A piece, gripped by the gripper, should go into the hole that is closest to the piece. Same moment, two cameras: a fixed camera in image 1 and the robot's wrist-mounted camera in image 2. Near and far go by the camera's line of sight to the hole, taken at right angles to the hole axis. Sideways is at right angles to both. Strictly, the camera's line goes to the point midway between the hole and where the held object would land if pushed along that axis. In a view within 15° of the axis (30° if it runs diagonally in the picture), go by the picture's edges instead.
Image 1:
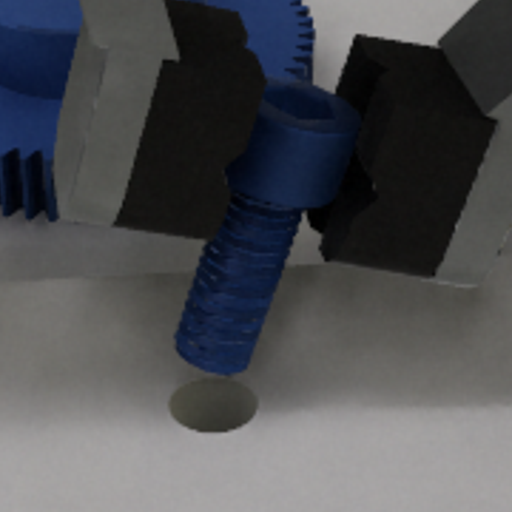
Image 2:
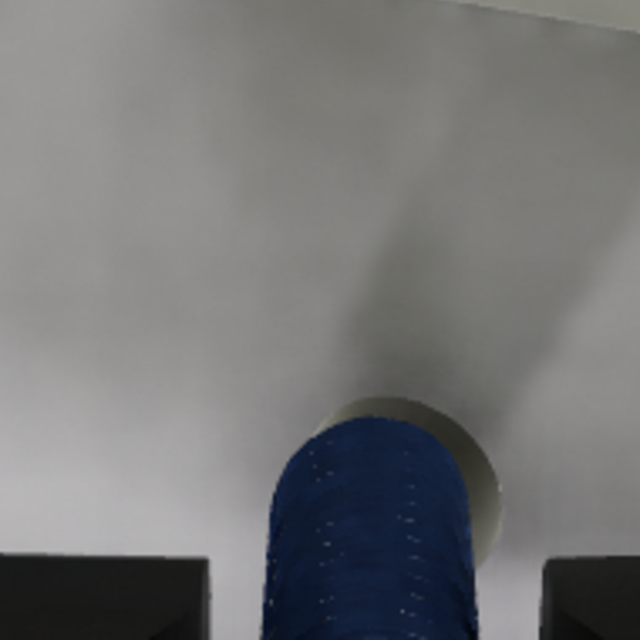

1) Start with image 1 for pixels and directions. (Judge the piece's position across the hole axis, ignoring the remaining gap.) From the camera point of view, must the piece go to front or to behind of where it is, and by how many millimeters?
To front, 2.6 mm
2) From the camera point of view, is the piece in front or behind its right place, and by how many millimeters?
Behind, 2.6 mm
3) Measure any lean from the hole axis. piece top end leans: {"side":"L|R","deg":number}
{"side":"R","deg":17}
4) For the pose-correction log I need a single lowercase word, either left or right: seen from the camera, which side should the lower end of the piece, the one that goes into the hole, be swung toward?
right
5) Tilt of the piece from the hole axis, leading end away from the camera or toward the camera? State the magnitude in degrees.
Toward, 9°
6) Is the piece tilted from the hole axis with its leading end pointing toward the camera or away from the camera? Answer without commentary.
Toward
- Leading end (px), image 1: (210, 352)
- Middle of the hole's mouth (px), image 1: (213, 403)
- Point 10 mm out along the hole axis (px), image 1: (213, 326)
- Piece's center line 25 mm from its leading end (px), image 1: (287, 128)
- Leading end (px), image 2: (369, 506)
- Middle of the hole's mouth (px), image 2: (400, 495)
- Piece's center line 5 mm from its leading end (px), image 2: (369, 573)
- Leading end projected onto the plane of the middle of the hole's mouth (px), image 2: (401, 440)
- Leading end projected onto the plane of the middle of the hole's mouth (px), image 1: (210, 386)
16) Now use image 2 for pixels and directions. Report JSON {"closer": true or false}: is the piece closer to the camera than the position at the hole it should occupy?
{"closer": true}
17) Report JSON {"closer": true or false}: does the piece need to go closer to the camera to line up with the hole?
{"closer": false}
